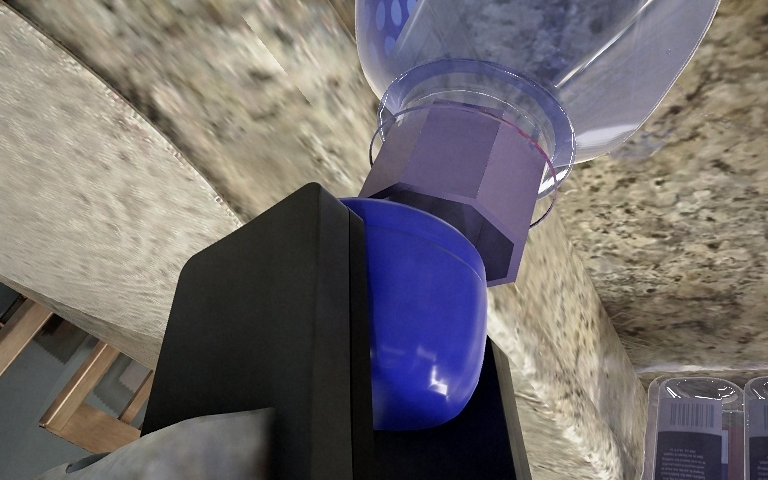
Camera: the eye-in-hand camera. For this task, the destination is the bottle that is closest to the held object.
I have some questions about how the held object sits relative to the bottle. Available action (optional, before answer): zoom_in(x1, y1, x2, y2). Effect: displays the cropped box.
zoom_in(130, 40, 570, 480)
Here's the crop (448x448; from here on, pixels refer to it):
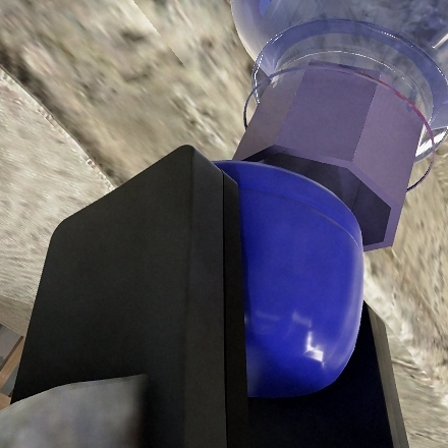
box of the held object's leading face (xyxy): [140, 155, 362, 274]
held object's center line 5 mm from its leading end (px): x=244, y=256
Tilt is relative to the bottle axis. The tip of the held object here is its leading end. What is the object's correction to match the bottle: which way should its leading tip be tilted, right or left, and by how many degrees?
Right, 11 degrees
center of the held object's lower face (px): x=249, y=224
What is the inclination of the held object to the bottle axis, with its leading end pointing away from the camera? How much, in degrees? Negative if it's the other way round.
3
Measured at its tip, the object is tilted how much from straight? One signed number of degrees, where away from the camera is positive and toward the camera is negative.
+3°
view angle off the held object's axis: 60°
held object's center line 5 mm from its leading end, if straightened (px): x=237, y=254
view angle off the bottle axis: 58°
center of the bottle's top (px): x=311, y=206
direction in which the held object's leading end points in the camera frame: [0.14, -0.83, 0.54]
